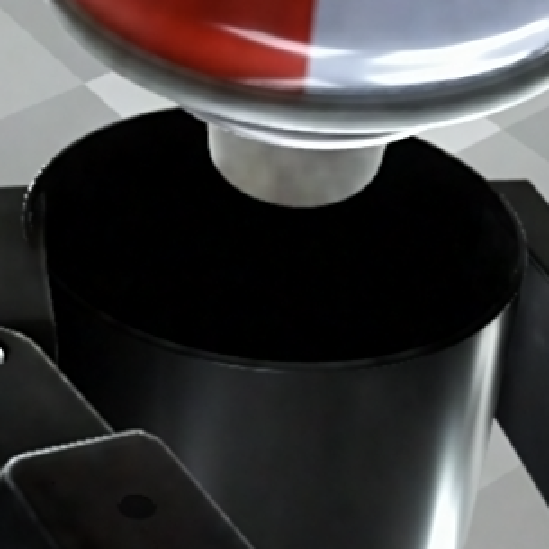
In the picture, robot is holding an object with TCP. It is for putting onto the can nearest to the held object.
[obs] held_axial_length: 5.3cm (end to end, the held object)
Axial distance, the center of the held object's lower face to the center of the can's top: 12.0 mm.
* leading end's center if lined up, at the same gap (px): (284,241)
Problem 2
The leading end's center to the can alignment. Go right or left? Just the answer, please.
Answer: right
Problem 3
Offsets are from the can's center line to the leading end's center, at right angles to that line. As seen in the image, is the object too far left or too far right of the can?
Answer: Too far left
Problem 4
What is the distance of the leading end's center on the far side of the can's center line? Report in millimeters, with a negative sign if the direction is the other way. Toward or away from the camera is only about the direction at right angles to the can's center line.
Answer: 3.9
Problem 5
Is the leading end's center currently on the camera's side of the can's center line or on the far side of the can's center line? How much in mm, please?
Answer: far side, 3.9 mm
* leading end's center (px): (268,214)
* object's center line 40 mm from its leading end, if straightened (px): (244,448)
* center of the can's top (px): (294,154)
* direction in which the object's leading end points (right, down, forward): [-0.02, -0.87, -0.50]
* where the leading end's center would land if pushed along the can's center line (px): (277,128)
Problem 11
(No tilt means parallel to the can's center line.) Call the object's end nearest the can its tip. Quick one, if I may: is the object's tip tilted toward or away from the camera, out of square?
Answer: Away
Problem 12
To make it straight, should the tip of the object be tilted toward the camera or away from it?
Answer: The tip should be tilted 11° toward the camera.
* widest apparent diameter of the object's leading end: 504 px
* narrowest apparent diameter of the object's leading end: 263 px
